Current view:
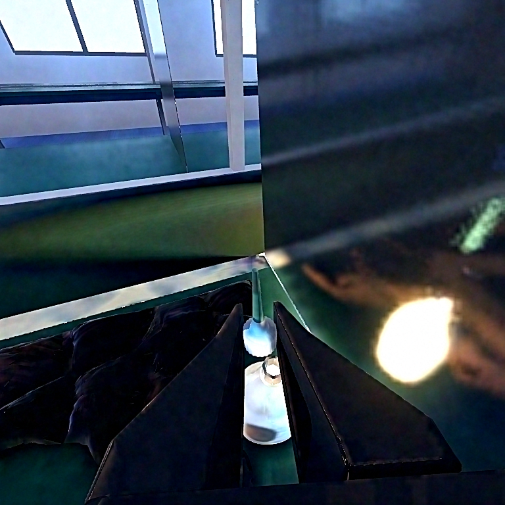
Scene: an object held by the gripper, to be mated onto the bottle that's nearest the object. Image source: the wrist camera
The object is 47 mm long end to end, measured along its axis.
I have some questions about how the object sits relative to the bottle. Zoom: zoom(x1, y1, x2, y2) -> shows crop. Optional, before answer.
zoom(170, 260, 320, 410)
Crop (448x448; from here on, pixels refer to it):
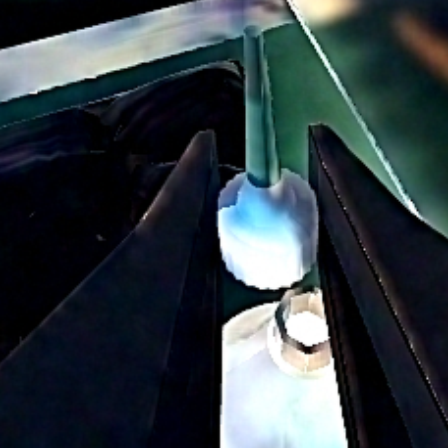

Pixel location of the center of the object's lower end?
[269, 242]

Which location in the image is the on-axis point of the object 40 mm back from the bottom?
[255, 69]

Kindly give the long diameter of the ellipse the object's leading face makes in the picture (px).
101 px

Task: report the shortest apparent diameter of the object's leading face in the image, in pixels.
92 px

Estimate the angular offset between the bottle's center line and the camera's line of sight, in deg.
25 deg

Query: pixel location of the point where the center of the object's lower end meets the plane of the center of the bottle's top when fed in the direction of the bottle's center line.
[266, 302]

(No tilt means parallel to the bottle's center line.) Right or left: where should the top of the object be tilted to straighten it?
right

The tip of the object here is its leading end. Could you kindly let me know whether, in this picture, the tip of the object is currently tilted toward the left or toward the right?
The tip is tilted toward the right.

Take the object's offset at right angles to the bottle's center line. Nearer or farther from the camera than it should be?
farther

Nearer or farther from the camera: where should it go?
nearer
